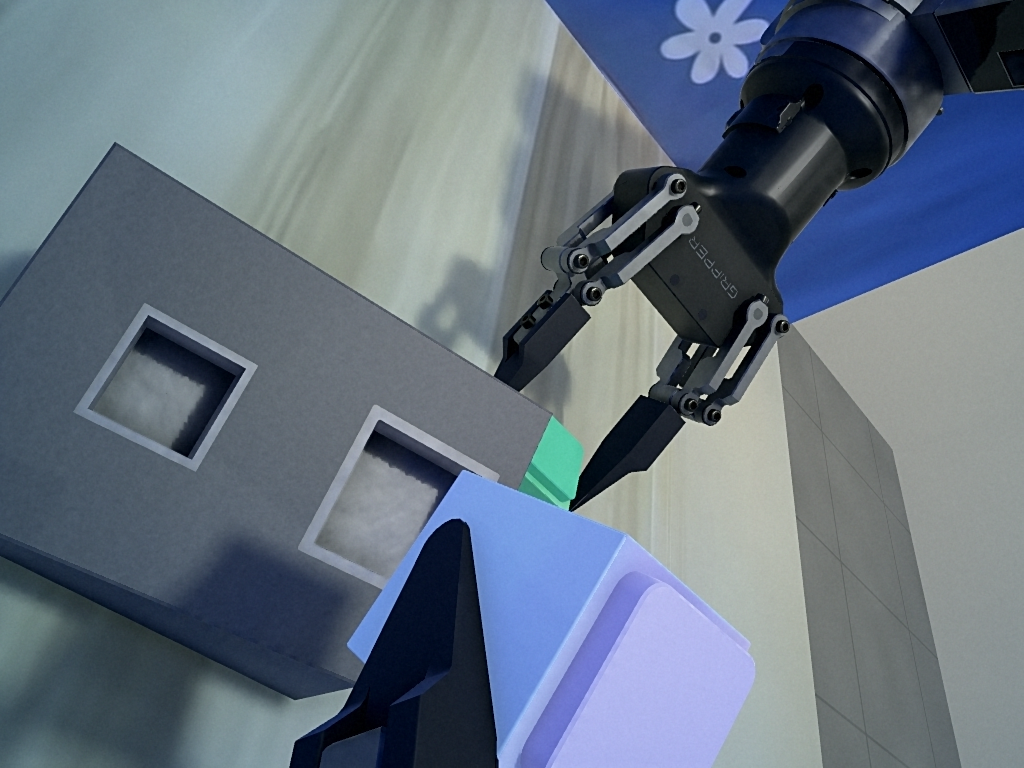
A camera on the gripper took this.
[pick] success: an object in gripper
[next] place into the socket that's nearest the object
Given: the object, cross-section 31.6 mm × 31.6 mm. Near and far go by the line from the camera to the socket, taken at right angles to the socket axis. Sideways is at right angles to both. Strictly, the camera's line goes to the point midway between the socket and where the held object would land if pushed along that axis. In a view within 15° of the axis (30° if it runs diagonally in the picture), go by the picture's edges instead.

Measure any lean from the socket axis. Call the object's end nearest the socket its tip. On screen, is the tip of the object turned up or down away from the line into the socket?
up

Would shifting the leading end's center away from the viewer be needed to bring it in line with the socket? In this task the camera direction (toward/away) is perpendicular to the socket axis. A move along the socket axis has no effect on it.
Yes

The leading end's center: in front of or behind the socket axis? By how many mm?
6.4 mm in front

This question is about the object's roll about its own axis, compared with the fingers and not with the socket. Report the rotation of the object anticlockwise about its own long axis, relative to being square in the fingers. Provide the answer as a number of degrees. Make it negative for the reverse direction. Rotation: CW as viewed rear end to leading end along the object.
0

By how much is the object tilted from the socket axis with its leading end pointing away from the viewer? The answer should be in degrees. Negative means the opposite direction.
-12

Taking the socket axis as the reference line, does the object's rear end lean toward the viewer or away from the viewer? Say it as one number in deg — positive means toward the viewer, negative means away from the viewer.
-12

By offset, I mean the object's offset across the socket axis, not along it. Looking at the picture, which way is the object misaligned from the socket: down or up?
Down

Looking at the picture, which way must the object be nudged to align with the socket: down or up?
Up

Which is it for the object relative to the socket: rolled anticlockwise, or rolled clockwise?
Clockwise

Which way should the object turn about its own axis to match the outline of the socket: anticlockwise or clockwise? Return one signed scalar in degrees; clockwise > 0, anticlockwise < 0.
-6

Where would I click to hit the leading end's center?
(473, 599)

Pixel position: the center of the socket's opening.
(405, 509)

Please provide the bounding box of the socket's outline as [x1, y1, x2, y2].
[313, 418, 487, 599]

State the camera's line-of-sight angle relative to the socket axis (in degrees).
19

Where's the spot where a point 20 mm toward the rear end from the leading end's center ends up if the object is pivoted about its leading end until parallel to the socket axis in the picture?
(529, 623)

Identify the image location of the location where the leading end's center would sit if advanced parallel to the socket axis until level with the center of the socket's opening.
(364, 553)
